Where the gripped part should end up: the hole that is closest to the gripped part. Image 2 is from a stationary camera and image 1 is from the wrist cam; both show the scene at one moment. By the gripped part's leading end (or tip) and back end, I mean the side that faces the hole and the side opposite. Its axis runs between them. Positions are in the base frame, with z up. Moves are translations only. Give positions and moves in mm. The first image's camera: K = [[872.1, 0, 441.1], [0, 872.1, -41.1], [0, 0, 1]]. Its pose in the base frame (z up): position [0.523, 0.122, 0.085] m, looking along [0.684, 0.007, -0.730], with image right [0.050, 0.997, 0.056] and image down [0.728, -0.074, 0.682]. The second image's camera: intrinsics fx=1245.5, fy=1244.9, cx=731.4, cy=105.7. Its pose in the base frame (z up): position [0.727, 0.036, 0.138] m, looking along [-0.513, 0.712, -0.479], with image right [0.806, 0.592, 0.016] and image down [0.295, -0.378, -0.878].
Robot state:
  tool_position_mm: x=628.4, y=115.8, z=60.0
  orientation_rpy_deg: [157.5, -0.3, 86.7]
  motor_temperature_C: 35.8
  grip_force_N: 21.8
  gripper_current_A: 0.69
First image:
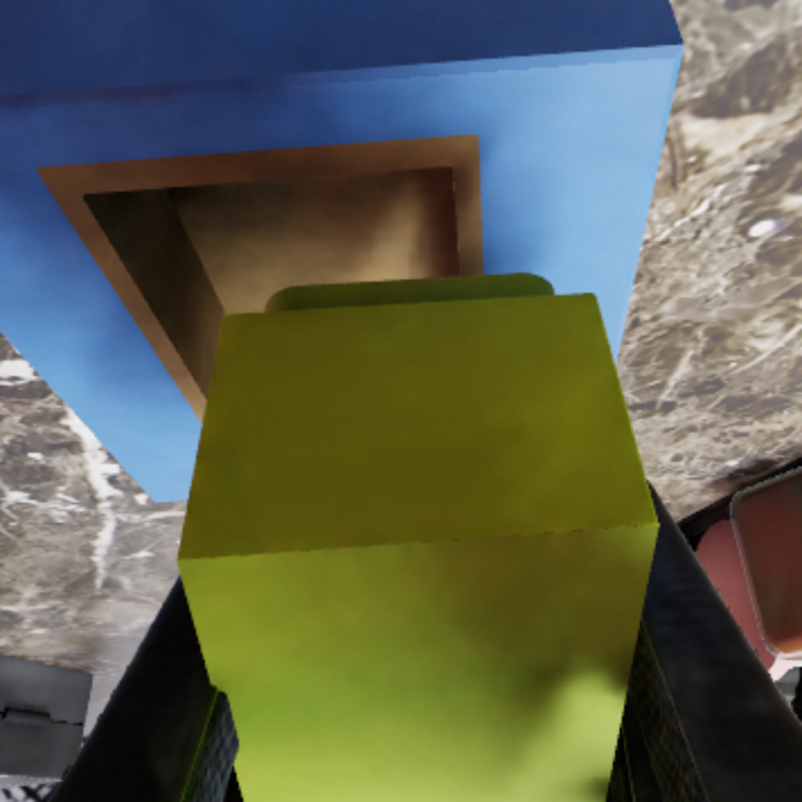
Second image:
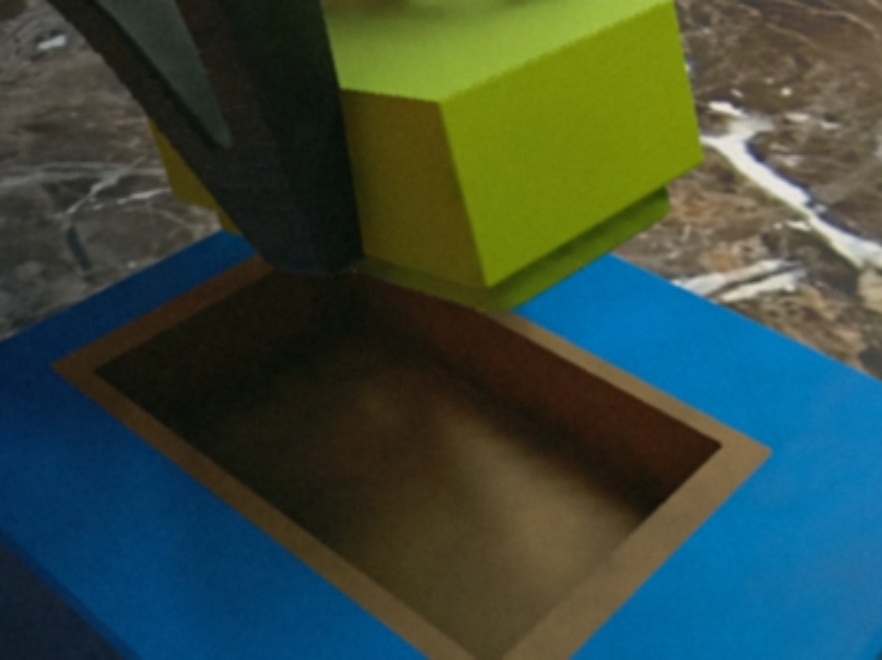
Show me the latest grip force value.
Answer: 21.8 N
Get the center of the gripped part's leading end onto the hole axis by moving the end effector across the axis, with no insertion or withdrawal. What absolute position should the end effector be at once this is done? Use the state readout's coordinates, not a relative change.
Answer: x=633.4, y=103.7, z=60.0
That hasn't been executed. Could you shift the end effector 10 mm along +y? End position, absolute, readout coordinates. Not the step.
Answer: x=628.4, y=125.8, z=60.0
